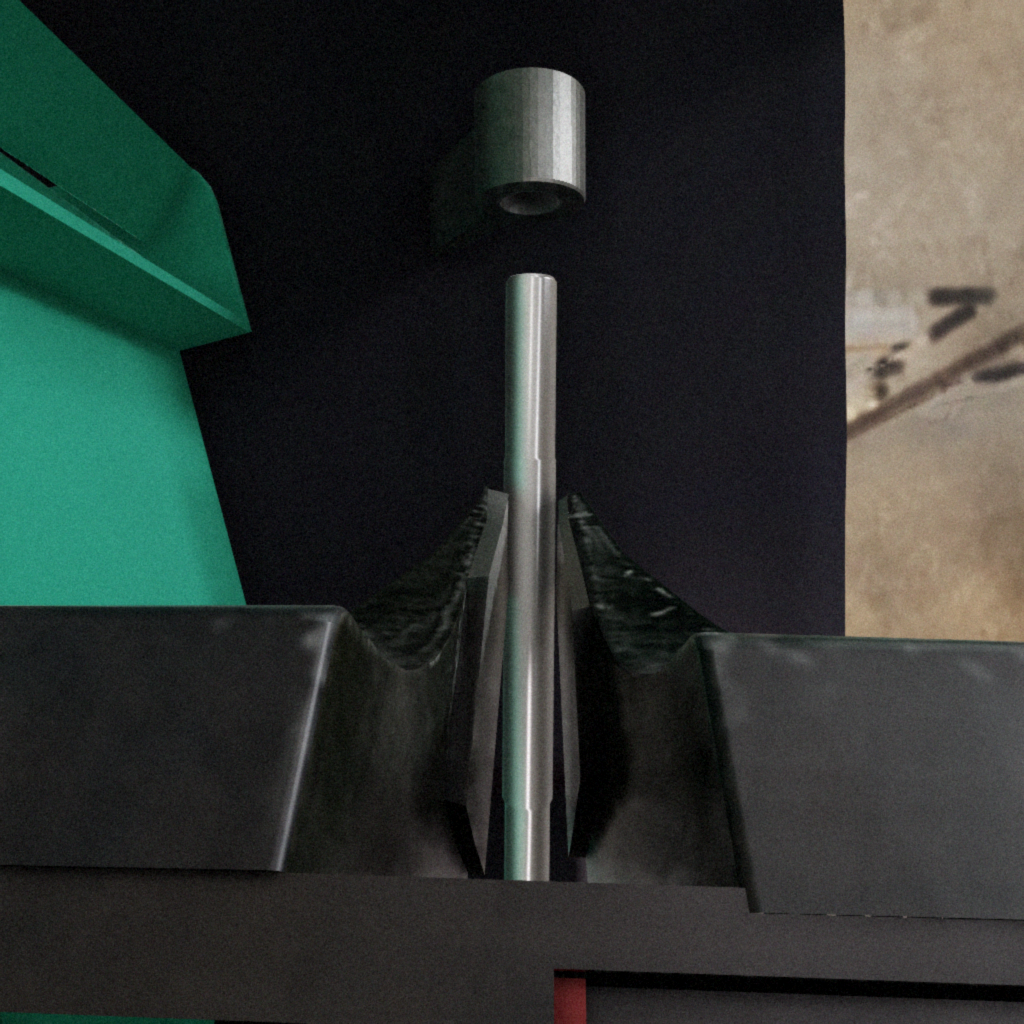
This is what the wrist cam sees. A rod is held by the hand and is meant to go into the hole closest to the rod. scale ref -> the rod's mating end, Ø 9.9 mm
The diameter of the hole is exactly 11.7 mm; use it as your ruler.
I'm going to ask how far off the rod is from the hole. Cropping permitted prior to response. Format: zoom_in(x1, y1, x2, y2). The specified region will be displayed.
zoom_in(310, 130, 710, 530)
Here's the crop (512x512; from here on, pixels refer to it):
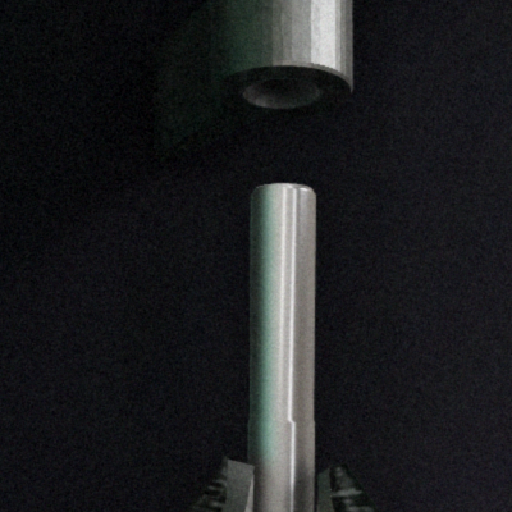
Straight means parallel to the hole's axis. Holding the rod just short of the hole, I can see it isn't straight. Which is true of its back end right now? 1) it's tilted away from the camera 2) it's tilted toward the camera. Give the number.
1
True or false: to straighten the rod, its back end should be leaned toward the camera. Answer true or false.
true
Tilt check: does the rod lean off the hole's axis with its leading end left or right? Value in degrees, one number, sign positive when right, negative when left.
1
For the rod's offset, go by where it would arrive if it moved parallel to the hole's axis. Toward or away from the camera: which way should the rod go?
Away from the camera
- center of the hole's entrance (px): [281, 94]
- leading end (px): [283, 189]
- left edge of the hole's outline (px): [243, 94]
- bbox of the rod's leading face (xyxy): [250, 181, 316, 196]
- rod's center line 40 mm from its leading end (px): [281, 453]
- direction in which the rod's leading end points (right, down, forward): [0.01, -1.00, -0.09]
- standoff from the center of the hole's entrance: 15.6 mm
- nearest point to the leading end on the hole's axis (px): [282, 195]
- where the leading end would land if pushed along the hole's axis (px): [283, 85]
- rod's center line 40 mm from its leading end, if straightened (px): [284, 453]
